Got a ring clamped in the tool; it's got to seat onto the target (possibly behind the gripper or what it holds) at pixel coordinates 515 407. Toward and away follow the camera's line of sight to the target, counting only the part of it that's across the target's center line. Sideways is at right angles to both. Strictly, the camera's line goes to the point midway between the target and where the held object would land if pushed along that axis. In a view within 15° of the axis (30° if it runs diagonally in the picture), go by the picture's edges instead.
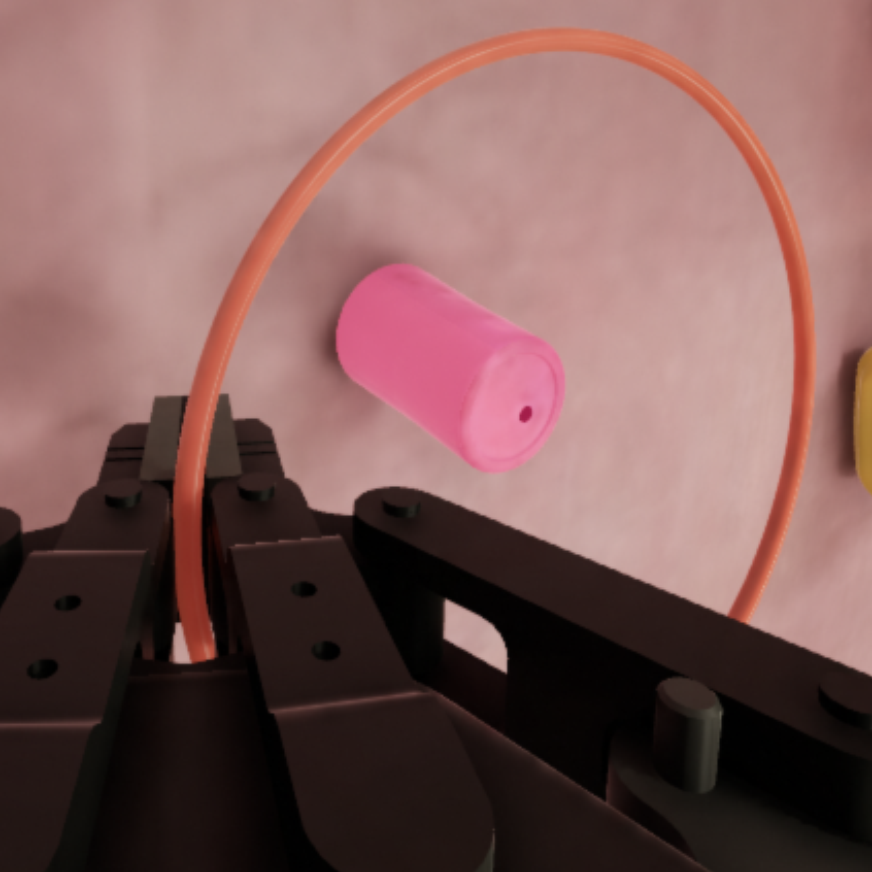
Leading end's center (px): (553, 444)
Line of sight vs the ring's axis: 50 deg
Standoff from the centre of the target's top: 11 mm
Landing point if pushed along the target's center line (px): (508, 419)

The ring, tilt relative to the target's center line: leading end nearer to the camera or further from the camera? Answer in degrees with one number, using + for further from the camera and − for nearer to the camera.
+5

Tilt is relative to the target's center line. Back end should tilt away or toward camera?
away

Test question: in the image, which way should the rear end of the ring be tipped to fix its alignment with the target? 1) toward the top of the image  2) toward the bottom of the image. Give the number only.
2

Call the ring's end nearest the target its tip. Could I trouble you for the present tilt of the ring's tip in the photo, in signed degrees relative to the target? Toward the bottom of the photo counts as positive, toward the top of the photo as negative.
+6°
